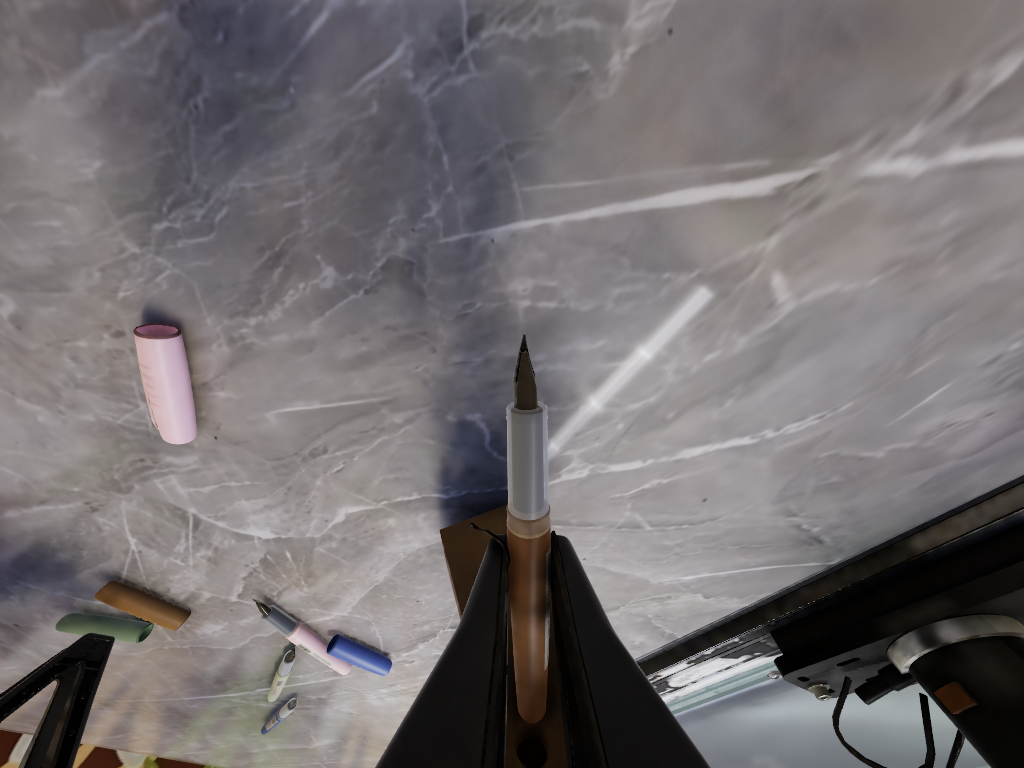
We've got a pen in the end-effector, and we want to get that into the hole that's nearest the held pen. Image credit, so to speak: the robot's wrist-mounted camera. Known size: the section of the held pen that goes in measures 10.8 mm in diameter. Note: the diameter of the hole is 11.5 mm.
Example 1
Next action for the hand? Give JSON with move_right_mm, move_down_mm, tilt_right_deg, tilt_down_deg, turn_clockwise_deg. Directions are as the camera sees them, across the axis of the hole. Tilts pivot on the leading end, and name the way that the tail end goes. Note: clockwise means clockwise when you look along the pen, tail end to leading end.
{"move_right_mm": -0.2, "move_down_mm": 7.2, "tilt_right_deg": 0, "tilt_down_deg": 12, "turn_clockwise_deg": 0}
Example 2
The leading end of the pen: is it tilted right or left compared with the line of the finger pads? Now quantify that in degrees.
right, 0.2°
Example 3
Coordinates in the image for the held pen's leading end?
[531, 707]
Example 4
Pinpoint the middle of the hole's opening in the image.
[532, 741]
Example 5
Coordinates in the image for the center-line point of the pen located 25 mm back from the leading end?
[531, 655]
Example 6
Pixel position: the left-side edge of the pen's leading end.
[517, 707]
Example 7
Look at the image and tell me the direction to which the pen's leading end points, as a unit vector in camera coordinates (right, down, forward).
[0.03, 0.96, 0.28]
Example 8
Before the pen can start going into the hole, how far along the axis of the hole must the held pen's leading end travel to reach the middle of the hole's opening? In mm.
Hard to tell from nearly end-on: probably 0 to 8 mm. A side view would settle it.
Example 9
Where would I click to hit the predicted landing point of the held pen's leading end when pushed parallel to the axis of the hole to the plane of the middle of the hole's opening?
[531, 710]
